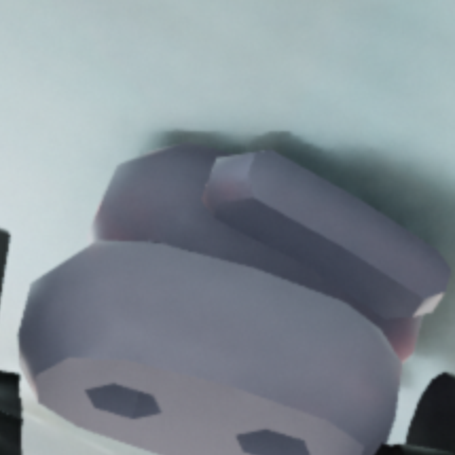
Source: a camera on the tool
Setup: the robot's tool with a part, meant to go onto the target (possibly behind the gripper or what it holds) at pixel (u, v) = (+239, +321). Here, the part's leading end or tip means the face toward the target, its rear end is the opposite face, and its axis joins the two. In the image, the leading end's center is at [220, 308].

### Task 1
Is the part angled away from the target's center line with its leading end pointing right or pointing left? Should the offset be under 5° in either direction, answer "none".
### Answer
Left

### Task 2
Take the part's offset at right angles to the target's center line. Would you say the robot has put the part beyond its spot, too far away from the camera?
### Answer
No

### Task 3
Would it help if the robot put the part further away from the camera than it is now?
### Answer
Yes
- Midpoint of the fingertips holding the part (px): [216, 318]
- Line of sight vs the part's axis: 64°
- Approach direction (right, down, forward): [0.29, -0.76, 0.58]
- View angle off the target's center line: 65°
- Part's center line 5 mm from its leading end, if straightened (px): [194, 385]
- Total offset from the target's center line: 7 mm
